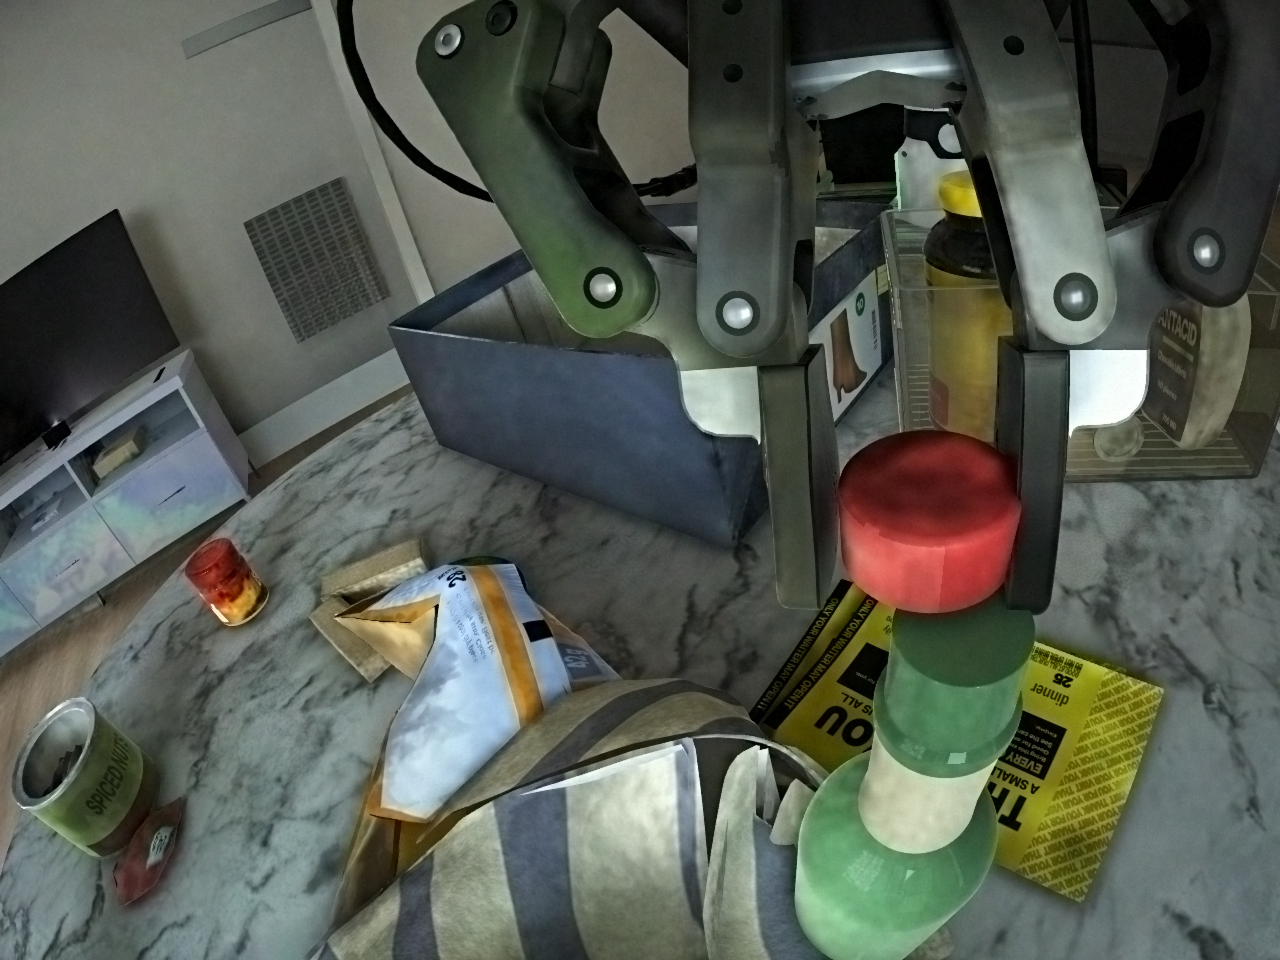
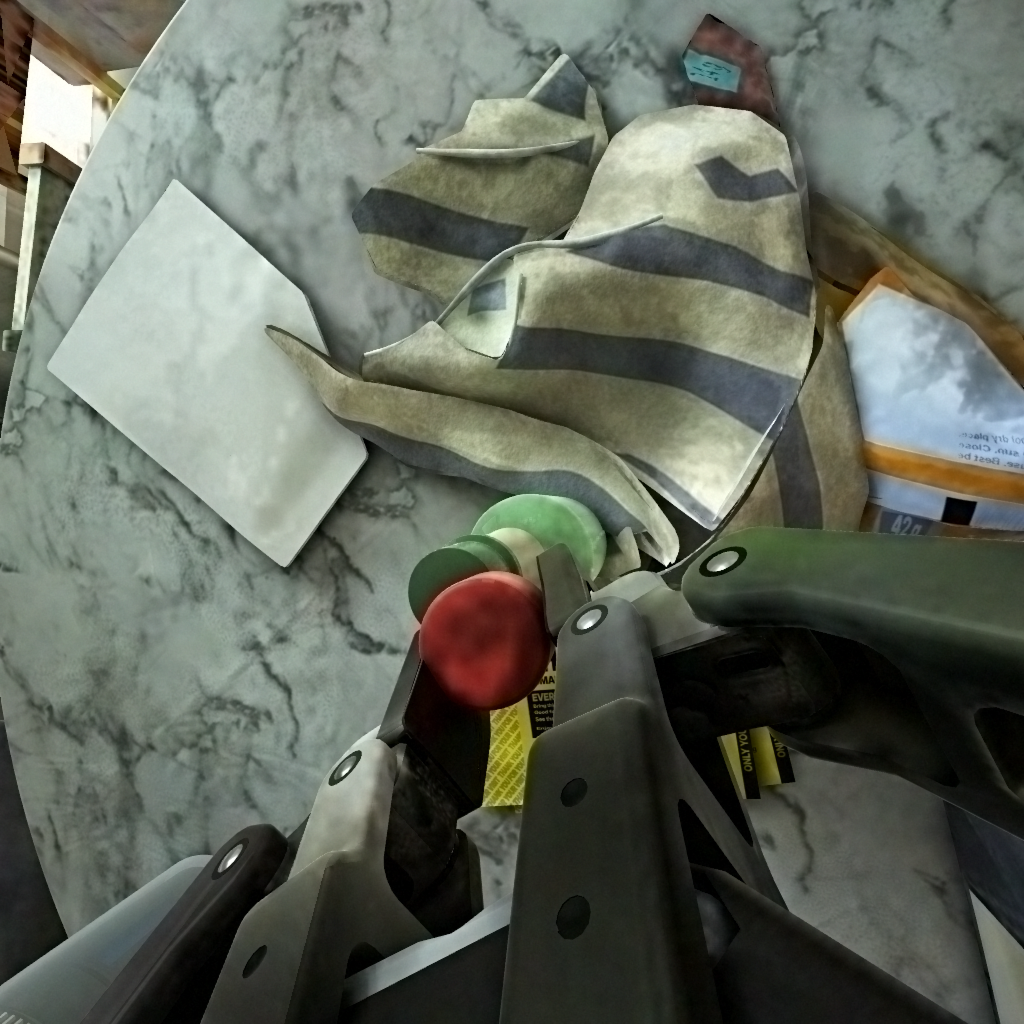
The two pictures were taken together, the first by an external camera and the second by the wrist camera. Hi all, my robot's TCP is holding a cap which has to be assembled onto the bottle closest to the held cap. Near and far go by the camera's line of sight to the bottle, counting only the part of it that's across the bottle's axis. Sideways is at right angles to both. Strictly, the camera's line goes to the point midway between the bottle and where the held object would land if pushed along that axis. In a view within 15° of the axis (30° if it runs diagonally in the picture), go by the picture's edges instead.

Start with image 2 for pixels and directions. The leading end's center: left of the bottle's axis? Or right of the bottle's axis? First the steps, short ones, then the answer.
Leading end at x=497, y=630, bottle at x=450, y=593
Gap along the axis ≈ 2.9 mm
Pushed straight on, it lands at x=500, y=627
Its miss has a component of 49.3 px right
Scale that way ≈ 4.32 px/mm
Offset = 49.3 / 4.32 = 11.4 mm
So: right

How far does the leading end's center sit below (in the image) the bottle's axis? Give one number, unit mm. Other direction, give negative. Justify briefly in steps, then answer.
Leading end at x=497, y=630, bottle at x=450, y=593
Gap along the axis ≈ 2.9 mm
Pushed straight on, it lands at x=500, y=627
Its miss has a component of 31.5 px down in the image
Scale that way ≈ 4.46 px/mm
Offset = 31.5 / 4.46 = 7.1 mm
So: 7.1
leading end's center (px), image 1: x=927, y=547
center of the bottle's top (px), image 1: x=964, y=625
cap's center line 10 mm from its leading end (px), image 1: x=930, y=496
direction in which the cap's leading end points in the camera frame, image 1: [0.24, 0.78, 0.57]
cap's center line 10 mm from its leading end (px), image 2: x=485, y=642
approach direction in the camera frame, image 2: [0.19, 0.00, 0.98]
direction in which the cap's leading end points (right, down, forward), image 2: [0.19, 0.00, 0.98]
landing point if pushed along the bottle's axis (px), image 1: x=926, y=561
